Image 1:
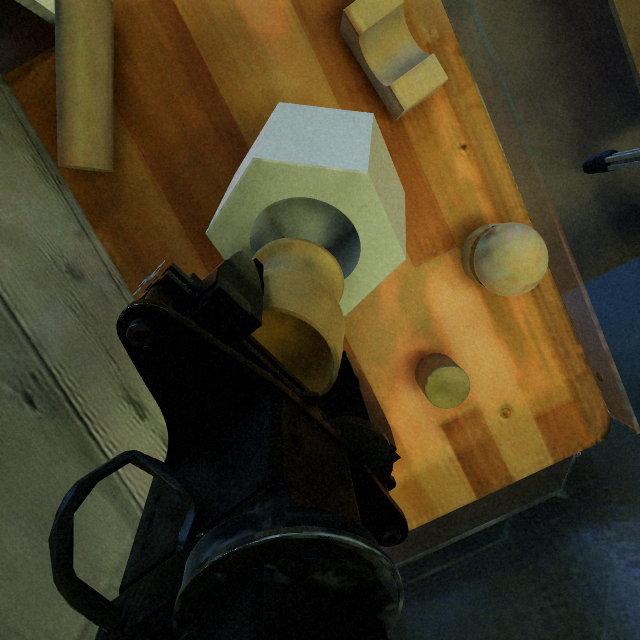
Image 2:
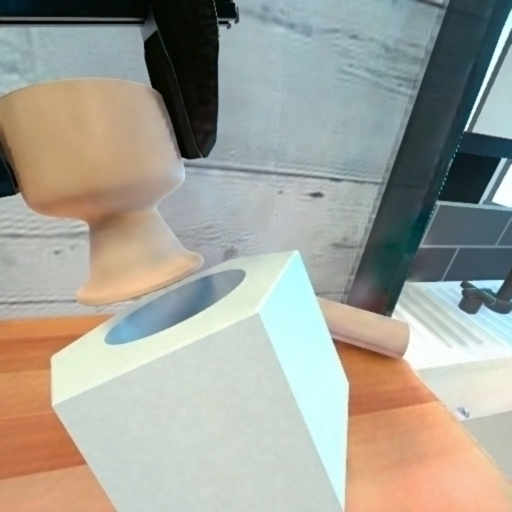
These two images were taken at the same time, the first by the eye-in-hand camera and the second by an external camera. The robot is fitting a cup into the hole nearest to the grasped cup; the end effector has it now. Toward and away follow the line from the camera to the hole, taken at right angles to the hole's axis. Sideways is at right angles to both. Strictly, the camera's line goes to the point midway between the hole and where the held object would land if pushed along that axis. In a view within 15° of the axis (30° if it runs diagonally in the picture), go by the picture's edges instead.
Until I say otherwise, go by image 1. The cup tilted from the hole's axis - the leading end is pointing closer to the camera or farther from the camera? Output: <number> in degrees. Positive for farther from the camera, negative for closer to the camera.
+9.6
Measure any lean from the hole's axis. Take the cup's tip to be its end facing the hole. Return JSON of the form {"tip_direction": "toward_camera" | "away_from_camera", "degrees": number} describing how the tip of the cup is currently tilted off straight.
{"tip_direction": "away_from_camera", "degrees": 9.6}
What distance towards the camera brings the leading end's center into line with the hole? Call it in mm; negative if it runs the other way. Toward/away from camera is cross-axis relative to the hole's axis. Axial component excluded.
+12
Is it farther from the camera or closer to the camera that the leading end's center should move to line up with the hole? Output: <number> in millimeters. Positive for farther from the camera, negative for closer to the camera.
-12
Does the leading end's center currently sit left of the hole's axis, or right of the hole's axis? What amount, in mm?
0 mm
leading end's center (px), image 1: (295, 281)
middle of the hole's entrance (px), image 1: (304, 247)
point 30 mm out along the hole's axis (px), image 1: (294, 291)
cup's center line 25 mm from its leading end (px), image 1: (286, 313)
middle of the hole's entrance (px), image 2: (179, 300)
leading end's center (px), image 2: (145, 278)
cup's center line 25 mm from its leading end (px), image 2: (121, 208)
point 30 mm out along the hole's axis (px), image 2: (139, 217)
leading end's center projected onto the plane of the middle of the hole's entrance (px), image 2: (158, 304)
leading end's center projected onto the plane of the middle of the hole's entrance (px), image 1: (299, 266)
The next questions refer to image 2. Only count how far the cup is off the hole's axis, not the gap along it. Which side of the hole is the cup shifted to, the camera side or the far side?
The far side, 9 mm.
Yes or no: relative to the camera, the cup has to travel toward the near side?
Yes
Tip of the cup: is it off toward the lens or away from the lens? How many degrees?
Away from the lens, 6.8°
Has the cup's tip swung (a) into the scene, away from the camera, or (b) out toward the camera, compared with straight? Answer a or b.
a
